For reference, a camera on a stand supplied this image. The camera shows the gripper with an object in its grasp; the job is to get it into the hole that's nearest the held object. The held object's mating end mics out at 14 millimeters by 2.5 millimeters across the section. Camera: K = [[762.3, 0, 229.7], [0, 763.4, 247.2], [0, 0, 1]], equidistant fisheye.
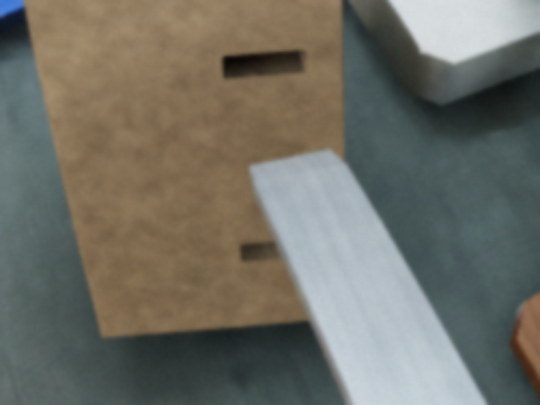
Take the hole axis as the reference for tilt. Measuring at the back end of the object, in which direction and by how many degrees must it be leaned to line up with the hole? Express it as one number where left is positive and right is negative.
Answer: +11°
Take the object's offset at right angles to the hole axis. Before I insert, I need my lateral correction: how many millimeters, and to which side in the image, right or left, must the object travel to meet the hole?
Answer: 1.2 mm, left
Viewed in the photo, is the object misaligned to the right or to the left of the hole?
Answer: Right
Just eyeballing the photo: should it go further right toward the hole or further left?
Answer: It should go further left.
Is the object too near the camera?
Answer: Yes
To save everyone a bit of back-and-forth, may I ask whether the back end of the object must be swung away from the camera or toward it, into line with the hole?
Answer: Toward
